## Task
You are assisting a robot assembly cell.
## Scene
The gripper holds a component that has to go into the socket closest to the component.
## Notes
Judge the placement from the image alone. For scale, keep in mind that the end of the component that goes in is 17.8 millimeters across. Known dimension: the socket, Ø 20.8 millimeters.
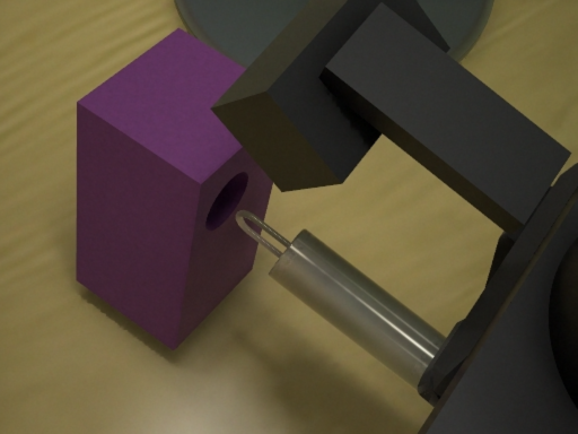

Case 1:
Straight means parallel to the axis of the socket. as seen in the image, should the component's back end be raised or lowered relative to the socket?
it should be raised.
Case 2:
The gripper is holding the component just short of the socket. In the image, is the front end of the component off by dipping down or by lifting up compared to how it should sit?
up
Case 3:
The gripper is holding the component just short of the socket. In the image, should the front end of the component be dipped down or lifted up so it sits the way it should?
down
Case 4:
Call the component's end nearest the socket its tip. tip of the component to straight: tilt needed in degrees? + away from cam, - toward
+11°
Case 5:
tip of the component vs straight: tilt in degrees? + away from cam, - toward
-11°
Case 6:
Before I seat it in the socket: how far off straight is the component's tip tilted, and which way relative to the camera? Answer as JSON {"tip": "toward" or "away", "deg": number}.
{"tip": "toward", "deg": 11}
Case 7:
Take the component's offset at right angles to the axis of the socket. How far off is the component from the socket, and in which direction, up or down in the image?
1.4 mm down
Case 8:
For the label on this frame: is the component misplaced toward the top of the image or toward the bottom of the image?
Bottom
